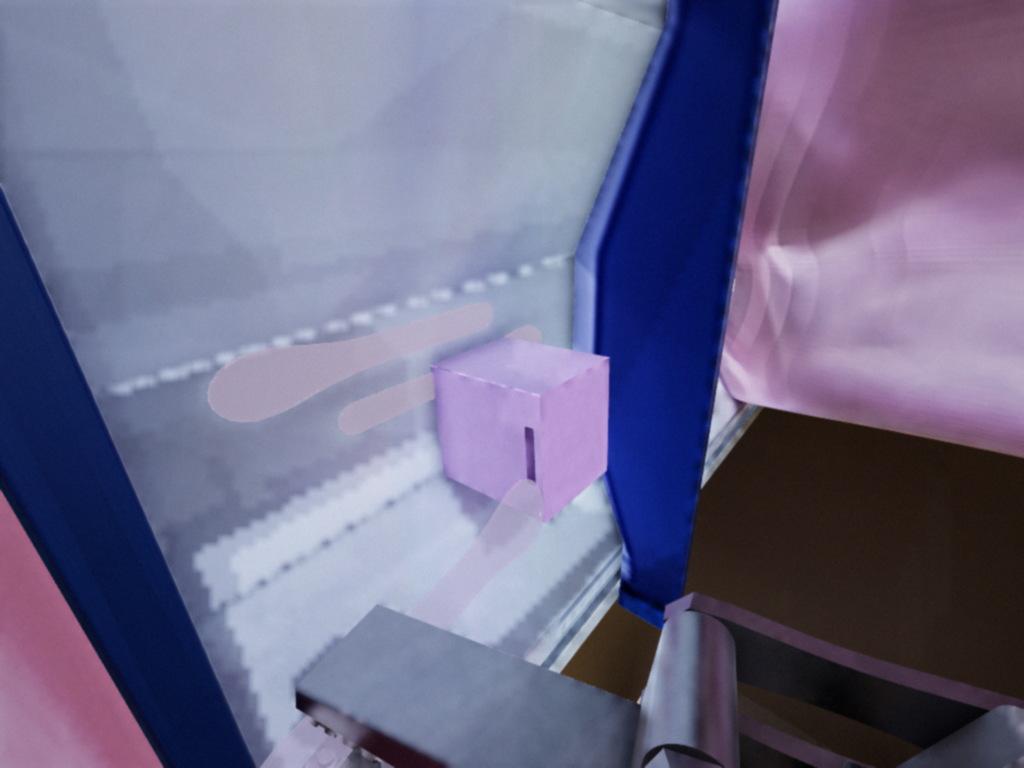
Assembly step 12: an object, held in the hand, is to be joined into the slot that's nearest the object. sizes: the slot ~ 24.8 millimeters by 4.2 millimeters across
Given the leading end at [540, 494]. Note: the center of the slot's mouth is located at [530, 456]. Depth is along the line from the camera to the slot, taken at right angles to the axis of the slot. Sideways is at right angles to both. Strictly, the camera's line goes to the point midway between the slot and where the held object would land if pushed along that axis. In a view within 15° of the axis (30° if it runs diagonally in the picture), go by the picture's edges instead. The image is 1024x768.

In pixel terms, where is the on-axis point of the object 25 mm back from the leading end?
[512, 526]

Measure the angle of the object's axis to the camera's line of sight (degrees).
35

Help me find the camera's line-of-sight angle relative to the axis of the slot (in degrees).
49

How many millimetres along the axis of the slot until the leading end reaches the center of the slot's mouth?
0 mm

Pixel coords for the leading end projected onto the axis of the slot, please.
[529, 457]

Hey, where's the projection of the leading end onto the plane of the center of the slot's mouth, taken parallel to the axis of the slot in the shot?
[541, 494]

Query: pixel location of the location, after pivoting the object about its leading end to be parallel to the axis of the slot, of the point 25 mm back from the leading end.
[496, 529]

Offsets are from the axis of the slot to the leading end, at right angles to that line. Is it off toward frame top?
No

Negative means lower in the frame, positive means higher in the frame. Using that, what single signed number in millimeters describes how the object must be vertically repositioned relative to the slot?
+14 mm

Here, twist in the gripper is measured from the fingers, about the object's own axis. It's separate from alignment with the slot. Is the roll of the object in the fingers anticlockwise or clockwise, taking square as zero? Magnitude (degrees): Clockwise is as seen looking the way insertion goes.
25 deg anticlockwise

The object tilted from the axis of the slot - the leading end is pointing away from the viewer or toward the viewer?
away

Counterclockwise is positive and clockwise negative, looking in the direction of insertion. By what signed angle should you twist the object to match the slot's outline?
-19°

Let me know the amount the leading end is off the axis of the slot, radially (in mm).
16
